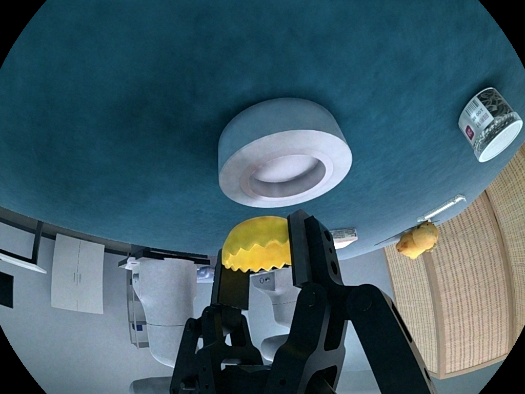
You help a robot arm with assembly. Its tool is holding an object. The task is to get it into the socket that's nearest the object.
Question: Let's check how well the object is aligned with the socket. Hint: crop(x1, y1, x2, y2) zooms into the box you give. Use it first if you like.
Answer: crop(190, 100, 390, 300)
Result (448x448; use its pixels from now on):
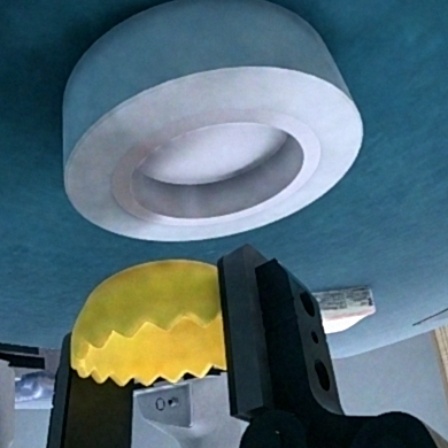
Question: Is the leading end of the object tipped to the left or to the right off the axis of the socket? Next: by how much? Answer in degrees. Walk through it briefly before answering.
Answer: Leading end at [159, 285]
20 mm back along its center line: [171, 358]
If it were straight, that would be at [170, 361]
The difference has a component of 1.8 px to the right
At about 4.12 px/mm, that's 1.8 / 4.12 = 0.4 mm
Its back end leans asin(0.4 / 20) = 1° that way, so its leading end points to the left
=> Left, 1°
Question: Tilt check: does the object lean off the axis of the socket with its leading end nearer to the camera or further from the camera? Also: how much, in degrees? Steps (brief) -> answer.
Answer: Leading end at [159, 285]
20 mm back along its center line: [171, 358]
If it were straight, that would be at [170, 361]
The difference has a component of 1.9 px nearer to the camera
At about 0.69 px/mm, that's 1.9 / 0.69 = 2.8 mm
Its back end leans asin(2.8 / 20) = 8° that way, so its leading end points further from the camera
=> Further, 8°
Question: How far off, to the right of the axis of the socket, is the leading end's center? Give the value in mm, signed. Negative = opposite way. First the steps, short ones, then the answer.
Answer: Leading end at [159, 285], socket at [218, 178]
Gap along the axis ≈ 23.5 mm
Pushed straight in, it lands at [148, 205]
Its miss has a component of 74.2 px to the left
Scale that way ≈ 3.7 px/mm
Offset = 74.2 / 3.7 = 20.1 mm
=> -20.1
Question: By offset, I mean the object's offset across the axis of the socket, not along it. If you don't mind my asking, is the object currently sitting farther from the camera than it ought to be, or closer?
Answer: farther
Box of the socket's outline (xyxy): [130, 122, 304, 218]
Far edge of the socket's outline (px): [220, 216]
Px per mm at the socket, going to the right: 3.8
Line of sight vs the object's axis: 64°
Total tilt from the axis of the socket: 8°
